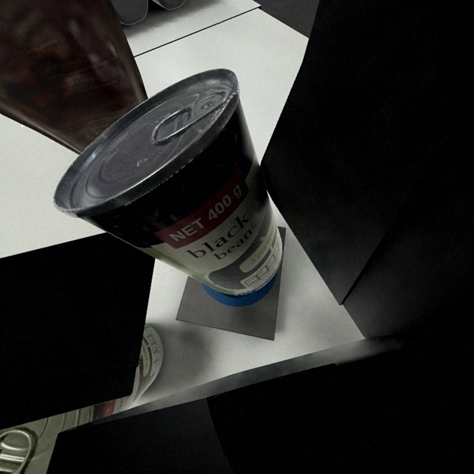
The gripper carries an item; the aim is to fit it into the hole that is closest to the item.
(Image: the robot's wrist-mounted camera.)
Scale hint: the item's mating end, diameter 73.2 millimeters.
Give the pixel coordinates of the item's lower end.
[239, 252]

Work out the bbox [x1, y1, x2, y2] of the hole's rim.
[205, 233, 269, 297]

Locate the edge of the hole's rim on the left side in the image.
[205, 263]

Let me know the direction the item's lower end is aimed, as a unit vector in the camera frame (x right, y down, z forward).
[0.35, 0.49, 0.79]

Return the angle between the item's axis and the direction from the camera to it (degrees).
33 deg

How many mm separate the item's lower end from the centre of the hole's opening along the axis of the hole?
Hard to tell from nearly end-on: roughly 39 to 60 mm. A side view would settle it.

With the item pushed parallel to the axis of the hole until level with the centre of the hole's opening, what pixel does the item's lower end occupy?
[237, 263]

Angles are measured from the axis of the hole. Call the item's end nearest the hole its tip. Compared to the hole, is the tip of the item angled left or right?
Right.

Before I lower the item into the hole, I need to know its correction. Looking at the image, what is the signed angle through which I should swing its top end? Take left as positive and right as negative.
-23°

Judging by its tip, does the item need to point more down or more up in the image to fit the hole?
up

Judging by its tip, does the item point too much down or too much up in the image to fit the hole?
down
